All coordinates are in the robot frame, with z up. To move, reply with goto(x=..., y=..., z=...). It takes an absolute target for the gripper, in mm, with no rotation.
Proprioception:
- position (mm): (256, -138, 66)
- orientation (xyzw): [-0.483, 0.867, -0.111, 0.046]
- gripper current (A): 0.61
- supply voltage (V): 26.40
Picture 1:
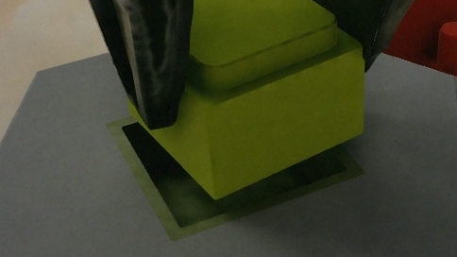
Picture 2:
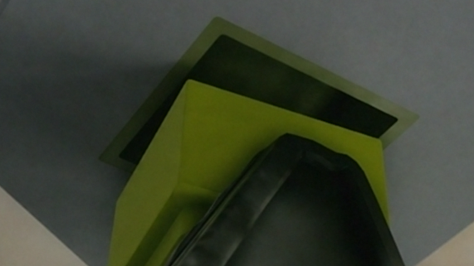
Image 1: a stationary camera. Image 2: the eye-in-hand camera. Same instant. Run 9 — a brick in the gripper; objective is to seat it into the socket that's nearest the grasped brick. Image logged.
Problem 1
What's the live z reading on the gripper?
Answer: 66
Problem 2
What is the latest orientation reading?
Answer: [-0.483, 0.867, -0.111, 0.046]
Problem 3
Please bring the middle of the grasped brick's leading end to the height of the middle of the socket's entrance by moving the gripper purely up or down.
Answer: goto(x=256, y=-138, z=62)
